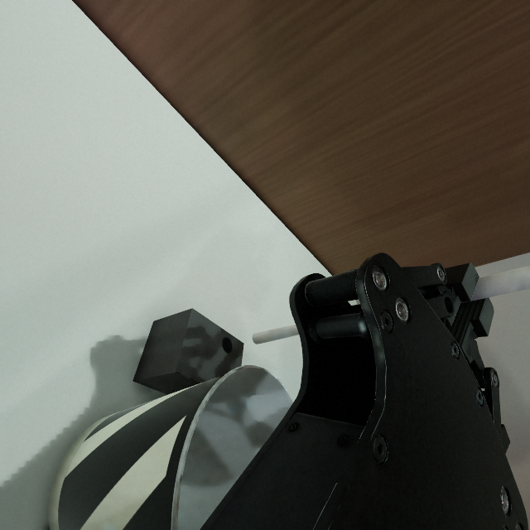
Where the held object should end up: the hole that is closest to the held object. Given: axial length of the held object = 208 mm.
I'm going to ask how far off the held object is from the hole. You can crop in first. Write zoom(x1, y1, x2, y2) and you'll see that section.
zoom(190, 300, 300, 410)
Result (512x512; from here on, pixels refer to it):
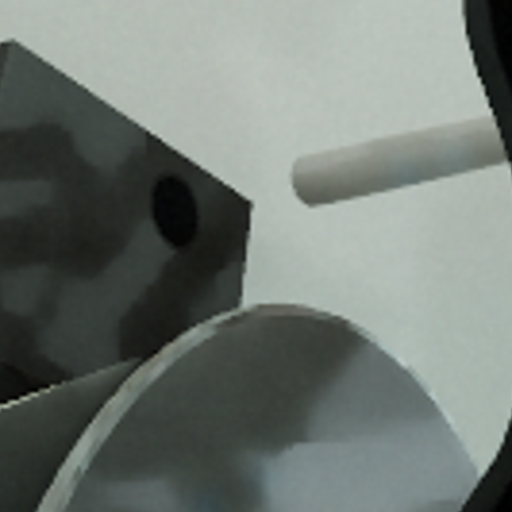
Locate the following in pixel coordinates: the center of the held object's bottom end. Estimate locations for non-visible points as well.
[309, 180]
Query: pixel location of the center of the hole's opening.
[174, 211]
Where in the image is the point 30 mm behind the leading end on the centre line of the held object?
[458, 147]
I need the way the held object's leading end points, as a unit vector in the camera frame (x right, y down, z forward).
[-0.68, 0.31, 0.66]
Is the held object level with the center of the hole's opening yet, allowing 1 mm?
no
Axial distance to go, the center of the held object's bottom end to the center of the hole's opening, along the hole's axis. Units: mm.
21 mm
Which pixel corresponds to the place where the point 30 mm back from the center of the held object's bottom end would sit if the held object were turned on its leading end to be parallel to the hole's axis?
[487, 139]
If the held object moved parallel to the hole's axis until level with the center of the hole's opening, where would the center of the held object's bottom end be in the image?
[196, 207]
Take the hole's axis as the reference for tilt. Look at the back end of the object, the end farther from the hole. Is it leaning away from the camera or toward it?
Toward it
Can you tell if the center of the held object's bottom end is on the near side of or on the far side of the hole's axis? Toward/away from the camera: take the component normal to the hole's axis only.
far side
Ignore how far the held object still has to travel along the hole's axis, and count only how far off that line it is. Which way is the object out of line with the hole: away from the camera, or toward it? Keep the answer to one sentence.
It is out of line away from the camera.
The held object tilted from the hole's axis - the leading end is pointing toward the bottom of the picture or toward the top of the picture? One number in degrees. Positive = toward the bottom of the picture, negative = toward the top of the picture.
0
